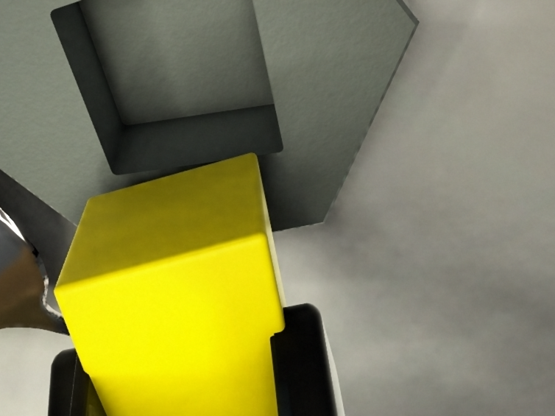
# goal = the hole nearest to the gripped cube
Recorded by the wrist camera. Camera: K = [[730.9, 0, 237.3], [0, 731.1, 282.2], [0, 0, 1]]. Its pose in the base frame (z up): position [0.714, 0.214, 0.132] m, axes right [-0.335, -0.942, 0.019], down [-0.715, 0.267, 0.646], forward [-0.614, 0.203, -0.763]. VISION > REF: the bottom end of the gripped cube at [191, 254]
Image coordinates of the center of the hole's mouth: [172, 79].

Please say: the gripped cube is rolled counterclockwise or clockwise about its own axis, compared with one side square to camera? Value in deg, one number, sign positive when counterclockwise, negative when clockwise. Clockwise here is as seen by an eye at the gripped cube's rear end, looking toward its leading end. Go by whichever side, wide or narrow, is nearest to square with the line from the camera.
+17
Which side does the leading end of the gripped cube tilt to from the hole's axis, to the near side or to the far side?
far side
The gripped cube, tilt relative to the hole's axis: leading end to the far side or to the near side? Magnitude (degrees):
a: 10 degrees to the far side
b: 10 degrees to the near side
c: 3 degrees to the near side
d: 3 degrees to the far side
a
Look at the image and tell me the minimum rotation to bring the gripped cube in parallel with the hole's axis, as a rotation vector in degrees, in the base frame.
[-4, -9, 0]
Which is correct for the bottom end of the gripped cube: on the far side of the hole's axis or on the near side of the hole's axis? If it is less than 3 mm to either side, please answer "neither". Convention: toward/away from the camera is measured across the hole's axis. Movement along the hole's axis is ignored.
far side
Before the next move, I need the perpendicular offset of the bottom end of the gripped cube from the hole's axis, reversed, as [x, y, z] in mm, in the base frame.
[25.8, -7.0, 0.0]
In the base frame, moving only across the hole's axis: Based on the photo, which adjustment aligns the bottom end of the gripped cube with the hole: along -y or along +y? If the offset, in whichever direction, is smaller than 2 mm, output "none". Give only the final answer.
-y
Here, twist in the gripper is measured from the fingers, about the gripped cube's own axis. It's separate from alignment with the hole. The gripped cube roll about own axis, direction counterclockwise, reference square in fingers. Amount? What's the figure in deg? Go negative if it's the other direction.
-3
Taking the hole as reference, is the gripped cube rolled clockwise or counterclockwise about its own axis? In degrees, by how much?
clockwise, 2 degrees
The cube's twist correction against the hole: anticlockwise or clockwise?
The twist correction is anticlockwise.
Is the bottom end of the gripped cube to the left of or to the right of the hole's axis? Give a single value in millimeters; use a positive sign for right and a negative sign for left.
+5
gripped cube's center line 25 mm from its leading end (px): [185, 341]
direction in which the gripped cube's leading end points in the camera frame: [-0.02, -0.50, 0.86]
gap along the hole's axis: 9 mm
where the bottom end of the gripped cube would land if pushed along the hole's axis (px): [193, 222]
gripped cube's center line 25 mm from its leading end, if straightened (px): [186, 365]
